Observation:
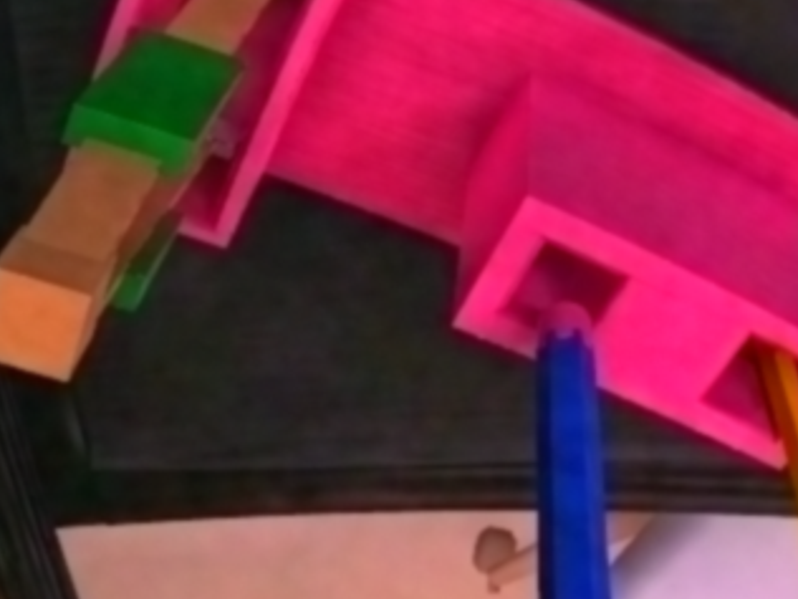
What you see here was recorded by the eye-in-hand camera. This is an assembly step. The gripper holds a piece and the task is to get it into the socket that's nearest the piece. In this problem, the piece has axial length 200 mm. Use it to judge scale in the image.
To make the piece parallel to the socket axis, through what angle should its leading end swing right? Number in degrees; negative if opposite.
0
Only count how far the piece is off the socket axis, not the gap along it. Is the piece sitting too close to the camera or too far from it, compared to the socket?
Too far
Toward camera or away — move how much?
1.9 mm toward the camera.
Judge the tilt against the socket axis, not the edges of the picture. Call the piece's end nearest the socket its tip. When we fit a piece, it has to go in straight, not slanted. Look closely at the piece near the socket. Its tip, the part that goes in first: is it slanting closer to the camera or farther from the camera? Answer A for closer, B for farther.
A
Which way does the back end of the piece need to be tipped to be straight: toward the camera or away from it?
The back end needs to be tipped toward the camera.
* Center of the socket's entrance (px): (561, 294)
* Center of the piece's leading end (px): (564, 320)
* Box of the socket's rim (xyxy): [496, 237, 628, 348]
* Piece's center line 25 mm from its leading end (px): (566, 394)
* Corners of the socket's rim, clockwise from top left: (541, 237), (628, 276), (580, 348), (496, 312)
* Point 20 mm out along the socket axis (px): (563, 342)
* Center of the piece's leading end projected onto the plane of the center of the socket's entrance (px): (563, 302)
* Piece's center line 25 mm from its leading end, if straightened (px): (567, 386)
